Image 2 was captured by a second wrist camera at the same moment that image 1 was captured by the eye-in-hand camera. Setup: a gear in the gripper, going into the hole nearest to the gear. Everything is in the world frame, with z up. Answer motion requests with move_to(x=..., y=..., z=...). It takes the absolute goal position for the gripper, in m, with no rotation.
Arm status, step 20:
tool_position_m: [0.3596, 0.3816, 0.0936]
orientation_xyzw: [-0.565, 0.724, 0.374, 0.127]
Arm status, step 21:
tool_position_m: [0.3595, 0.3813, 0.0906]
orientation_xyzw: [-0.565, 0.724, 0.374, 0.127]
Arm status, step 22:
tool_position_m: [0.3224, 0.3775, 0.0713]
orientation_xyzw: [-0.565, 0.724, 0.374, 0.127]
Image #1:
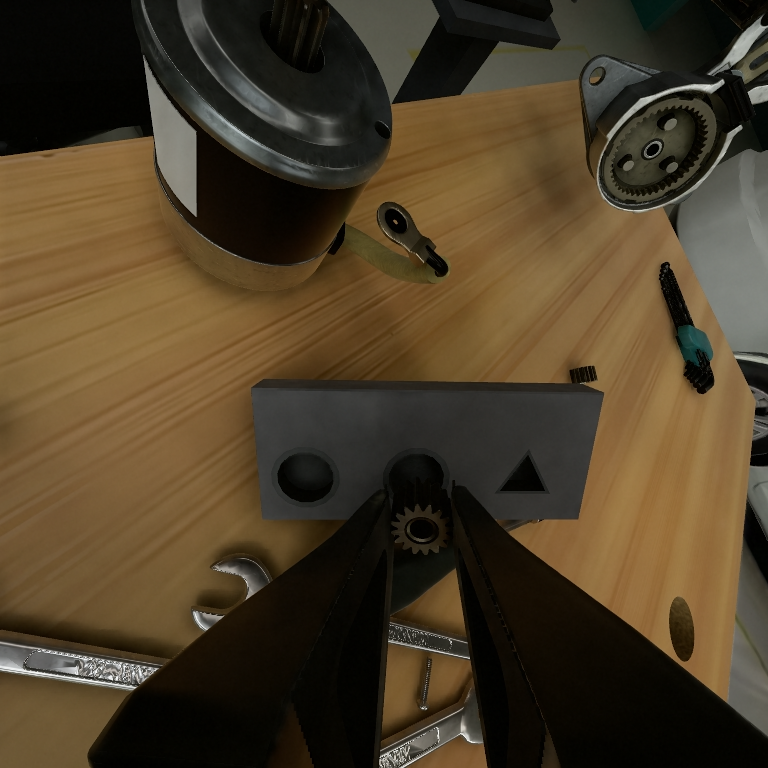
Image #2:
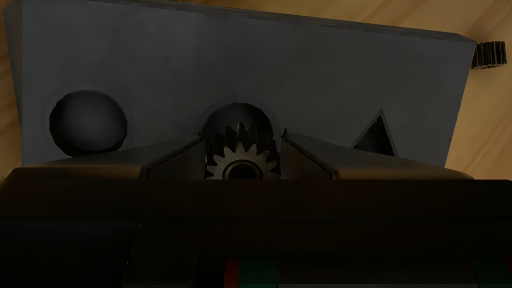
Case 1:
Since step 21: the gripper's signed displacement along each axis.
[-0.0371, -0.0038, -0.0193]

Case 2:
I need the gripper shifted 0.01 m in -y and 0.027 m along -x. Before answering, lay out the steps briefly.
Now at [0.3224, 0.3775, 0.0713]
Move by [-0.0270, -0.0100, 0.0000]
x: 0.3224 - 0.0270 = 0.2954
y: 0.3775 - 0.0100 = 0.3675
z: 0.0713 + 0.0000 = 0.0713
Answer: move_to(x=0.2954, y=0.3675, z=0.0713)

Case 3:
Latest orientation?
[-0.565, 0.724, 0.374, 0.127]
